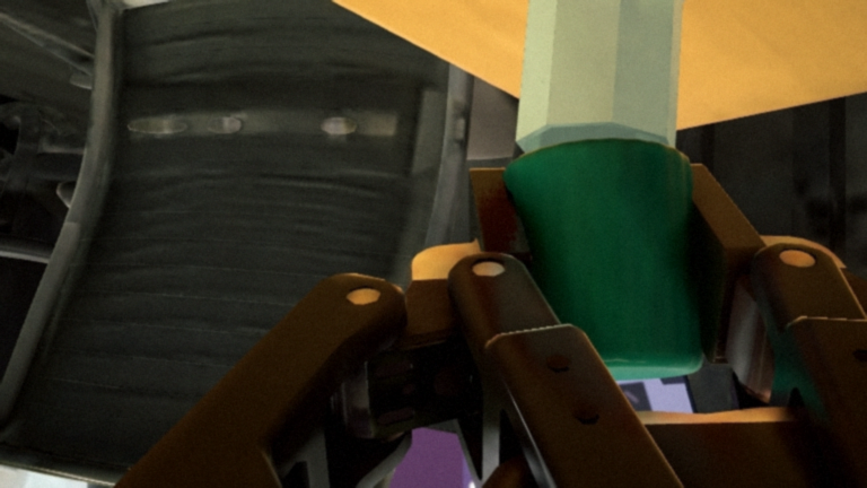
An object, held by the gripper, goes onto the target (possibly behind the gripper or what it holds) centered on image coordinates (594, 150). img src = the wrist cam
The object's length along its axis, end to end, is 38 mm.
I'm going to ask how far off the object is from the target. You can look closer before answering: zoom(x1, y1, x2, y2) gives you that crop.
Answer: zoom(380, 20, 790, 430)
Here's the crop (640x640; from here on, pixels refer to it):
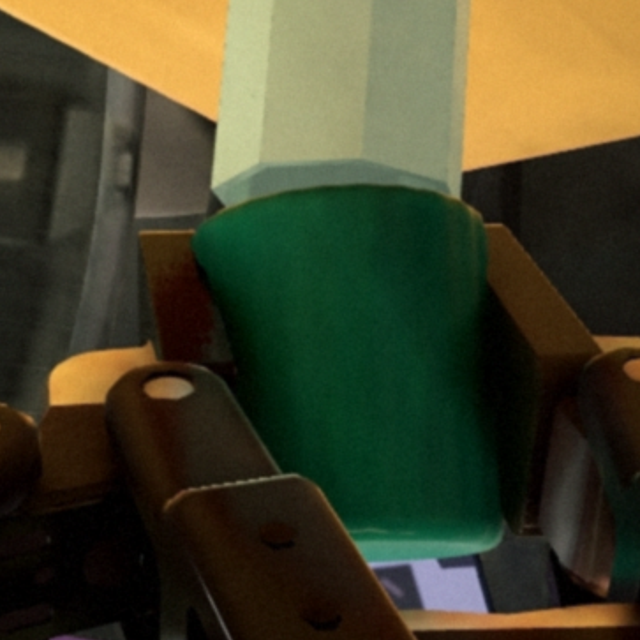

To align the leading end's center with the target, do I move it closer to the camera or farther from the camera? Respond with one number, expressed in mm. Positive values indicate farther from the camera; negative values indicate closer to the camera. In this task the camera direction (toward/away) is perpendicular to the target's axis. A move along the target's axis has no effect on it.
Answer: -2.6

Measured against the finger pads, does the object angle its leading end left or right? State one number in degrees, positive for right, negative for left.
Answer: 1.7

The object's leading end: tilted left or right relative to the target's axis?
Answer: Left

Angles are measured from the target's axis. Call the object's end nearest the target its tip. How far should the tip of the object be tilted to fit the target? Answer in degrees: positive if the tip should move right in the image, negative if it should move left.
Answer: +6.3°
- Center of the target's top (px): (334, 203)
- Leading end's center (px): (334, 229)
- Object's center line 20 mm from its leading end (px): (342, 393)
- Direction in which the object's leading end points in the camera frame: [-0.01, -0.97, 0.23]
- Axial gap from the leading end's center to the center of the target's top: 2.3 mm
